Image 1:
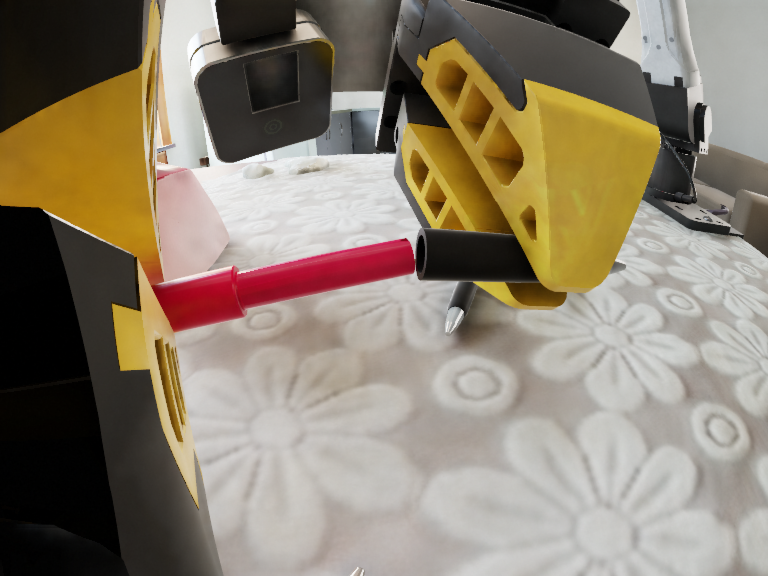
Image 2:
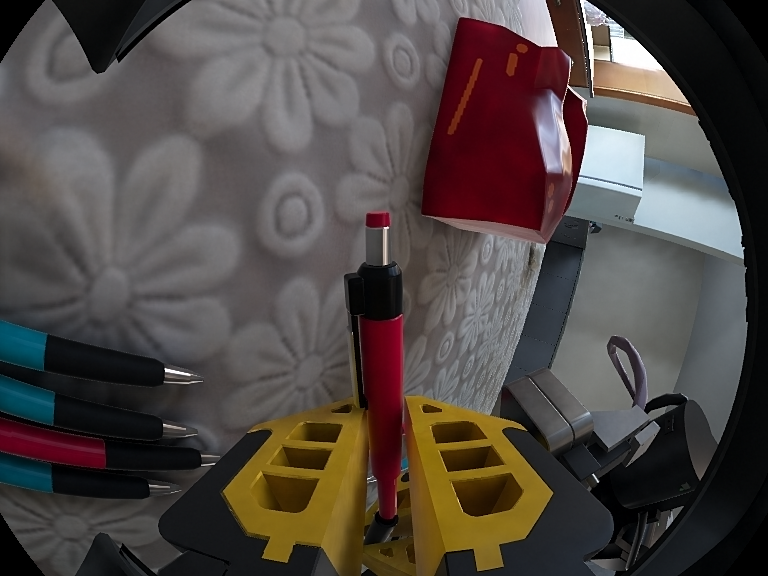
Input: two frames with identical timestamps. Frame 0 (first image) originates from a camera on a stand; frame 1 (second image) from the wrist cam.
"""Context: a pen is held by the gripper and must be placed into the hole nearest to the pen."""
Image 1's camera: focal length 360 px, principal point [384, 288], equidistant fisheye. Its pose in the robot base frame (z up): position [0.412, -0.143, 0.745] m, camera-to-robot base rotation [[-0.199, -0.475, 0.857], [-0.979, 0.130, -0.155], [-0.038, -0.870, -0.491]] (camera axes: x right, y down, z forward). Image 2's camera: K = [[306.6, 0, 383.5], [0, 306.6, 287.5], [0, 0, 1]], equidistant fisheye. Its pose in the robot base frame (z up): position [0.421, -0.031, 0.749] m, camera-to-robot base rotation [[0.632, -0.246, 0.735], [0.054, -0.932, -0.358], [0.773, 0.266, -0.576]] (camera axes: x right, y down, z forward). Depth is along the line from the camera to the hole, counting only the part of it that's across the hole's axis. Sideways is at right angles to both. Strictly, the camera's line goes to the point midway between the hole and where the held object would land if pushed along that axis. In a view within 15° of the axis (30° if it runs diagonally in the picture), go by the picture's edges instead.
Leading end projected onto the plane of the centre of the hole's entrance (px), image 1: [418, 256]
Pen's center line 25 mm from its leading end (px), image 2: [386, 484]
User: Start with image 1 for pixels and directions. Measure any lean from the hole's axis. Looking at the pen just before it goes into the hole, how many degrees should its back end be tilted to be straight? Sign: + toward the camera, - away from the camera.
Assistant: -3.8°
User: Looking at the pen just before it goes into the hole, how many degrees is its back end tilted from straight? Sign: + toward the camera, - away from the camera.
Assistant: +3.8°
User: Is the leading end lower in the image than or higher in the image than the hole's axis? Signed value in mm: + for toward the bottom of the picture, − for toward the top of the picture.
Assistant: 0.5
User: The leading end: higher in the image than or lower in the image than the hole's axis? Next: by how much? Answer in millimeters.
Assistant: Lower, 0.5 mm
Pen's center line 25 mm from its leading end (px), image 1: [288, 280]
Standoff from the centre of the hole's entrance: 1.9 mm
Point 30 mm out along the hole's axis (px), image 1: [269, 250]
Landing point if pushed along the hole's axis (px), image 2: [386, 514]
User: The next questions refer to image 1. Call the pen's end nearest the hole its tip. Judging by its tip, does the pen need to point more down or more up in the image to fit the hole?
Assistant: down
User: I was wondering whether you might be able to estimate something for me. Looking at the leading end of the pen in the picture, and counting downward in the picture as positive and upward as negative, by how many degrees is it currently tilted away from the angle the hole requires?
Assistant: -12.7°
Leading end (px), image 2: [387, 512]
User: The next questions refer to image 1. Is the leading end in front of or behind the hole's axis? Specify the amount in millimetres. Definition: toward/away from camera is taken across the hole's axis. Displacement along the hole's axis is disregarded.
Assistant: Behind, 2.1 mm
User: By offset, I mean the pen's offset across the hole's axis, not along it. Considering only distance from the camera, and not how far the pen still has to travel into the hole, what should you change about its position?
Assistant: Move it closer to the camera
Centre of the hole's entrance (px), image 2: [386, 517]
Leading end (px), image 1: [409, 256]
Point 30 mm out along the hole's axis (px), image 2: [403, 484]
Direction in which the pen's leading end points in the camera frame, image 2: [0.03, 0.93, 0.36]
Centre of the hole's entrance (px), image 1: [420, 254]
